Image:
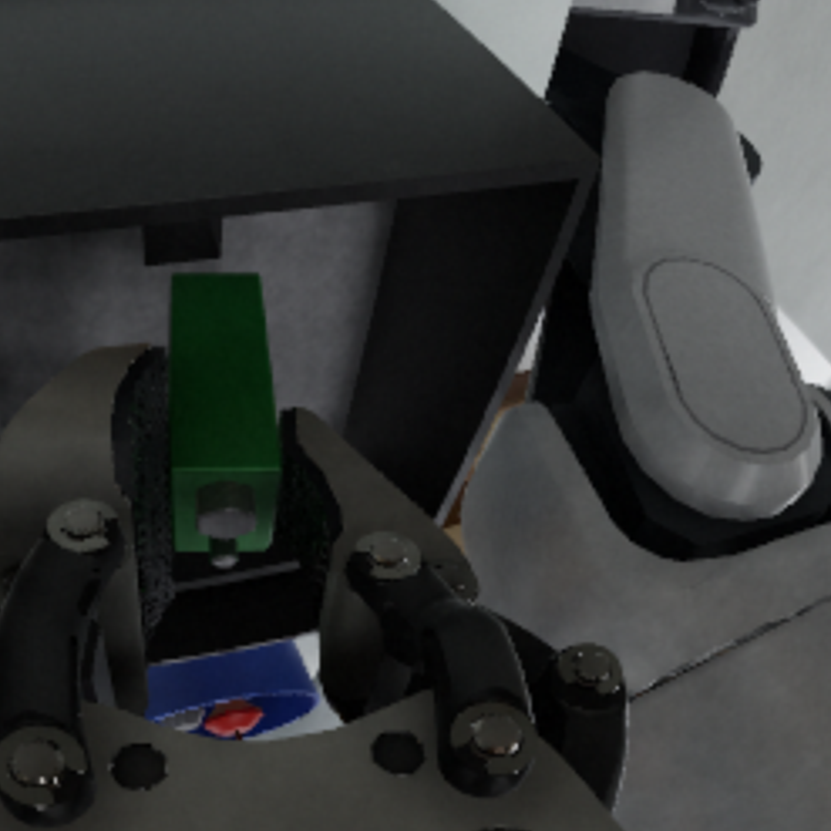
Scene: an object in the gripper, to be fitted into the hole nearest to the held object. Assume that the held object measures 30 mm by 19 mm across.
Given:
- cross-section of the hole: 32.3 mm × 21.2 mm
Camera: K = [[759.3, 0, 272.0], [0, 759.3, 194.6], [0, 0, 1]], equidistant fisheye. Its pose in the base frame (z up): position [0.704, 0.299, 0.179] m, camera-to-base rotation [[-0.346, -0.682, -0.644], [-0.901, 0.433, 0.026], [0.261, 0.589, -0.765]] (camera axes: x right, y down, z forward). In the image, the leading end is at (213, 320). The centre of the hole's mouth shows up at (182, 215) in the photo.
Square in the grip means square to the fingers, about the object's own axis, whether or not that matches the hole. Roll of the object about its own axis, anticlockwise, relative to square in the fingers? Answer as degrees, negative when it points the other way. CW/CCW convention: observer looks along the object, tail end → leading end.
0

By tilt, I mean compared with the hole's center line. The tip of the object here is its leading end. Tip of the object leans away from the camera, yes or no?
Yes

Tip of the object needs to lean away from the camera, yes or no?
No

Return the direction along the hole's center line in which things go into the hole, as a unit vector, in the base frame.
[0.00, 0.00, -1.00]

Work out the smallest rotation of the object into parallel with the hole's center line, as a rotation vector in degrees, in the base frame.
[9, -5, 0]

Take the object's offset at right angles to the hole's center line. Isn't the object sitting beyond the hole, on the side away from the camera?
Yes

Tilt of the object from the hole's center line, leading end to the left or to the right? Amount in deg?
10 deg right

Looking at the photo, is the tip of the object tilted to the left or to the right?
To the right.
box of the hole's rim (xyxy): [139, 159, 226, 267]
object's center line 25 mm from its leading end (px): (217, 408)
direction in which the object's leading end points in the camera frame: [-0.09, -0.58, 0.81]
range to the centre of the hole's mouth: 19.4 cm
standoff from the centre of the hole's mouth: 35.8 mm
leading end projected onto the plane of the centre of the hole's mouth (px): (185, 220)
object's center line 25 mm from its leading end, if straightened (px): (239, 407)
